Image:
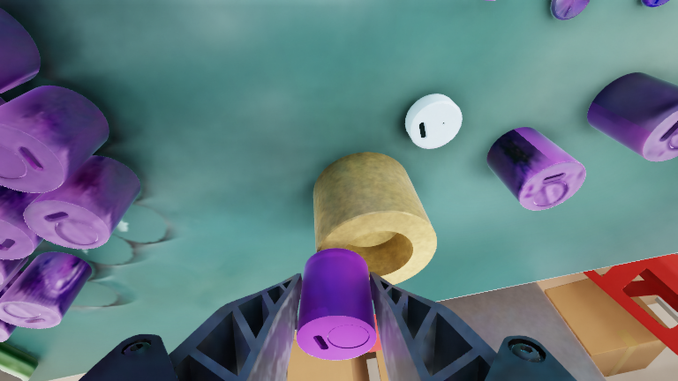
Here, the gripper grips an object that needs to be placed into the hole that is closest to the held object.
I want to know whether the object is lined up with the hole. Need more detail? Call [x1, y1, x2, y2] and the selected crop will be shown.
[200, 120, 440, 360]
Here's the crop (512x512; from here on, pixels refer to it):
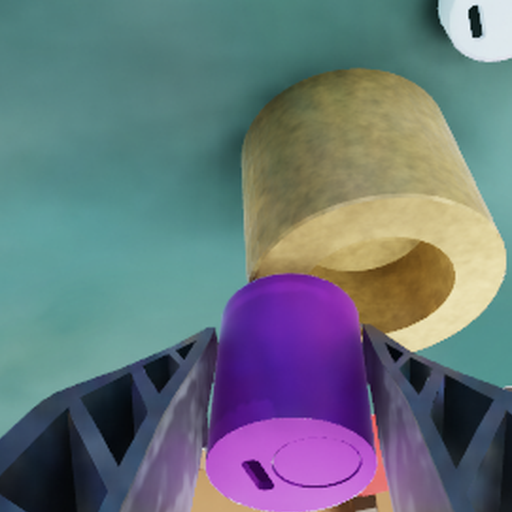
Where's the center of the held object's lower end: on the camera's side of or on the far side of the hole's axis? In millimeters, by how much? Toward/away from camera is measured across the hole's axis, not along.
1.6 mm to the far side
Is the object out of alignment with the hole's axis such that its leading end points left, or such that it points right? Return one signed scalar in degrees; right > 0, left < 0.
4
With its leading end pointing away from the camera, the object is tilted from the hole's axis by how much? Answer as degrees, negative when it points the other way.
7
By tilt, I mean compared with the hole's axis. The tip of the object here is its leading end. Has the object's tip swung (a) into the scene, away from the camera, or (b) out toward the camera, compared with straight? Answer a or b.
a
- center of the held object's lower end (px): [290, 322]
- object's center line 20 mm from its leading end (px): [291, 412]
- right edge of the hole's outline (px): [455, 277]
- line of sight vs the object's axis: 49 deg
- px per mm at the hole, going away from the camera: 3.0
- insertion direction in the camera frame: [-0.10, -0.63, 0.77]
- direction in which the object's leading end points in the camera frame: [-0.02, -0.55, 0.84]
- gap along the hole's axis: 2.8 mm
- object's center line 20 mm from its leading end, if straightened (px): [300, 418]
